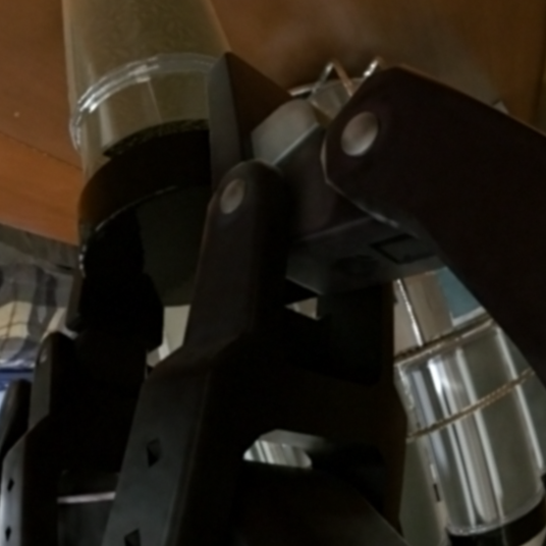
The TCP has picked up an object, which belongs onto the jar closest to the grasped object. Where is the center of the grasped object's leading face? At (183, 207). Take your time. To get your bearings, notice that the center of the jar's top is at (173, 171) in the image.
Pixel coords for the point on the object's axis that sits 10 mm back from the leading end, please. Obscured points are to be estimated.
(193, 246)

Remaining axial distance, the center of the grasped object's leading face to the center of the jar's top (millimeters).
9 mm

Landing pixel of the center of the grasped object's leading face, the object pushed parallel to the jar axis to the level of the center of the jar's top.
(175, 170)

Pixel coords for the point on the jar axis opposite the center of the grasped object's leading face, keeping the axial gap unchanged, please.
(182, 207)

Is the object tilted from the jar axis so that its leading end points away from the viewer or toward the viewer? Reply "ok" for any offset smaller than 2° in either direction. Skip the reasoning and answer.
Away

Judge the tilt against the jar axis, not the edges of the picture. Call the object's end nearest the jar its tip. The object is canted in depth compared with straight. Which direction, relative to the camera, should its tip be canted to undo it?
Toward the camera

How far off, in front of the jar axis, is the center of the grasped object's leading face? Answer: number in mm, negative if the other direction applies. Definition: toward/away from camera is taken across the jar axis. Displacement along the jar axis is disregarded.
0
